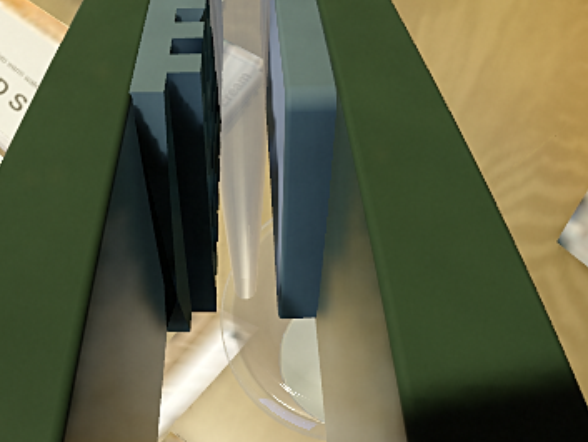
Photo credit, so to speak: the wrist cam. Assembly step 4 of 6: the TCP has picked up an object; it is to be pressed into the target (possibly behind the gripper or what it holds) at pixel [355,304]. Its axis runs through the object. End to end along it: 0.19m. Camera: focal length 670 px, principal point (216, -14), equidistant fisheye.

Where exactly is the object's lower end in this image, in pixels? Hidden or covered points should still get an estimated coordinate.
(245, 288)
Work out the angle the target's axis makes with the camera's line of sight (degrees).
17°
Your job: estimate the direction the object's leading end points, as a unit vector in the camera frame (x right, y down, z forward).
[0.04, 0.56, 0.83]
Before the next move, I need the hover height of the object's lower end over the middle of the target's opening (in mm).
7.0 mm
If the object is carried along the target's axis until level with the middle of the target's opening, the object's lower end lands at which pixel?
(248, 294)
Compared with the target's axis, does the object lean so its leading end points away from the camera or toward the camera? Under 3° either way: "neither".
away
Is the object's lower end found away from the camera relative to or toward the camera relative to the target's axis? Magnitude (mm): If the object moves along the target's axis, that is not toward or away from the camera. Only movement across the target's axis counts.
away, 12.3 mm
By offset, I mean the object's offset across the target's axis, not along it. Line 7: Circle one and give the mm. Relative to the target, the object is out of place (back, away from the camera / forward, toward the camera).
Back, away from the camera, 12.3 mm
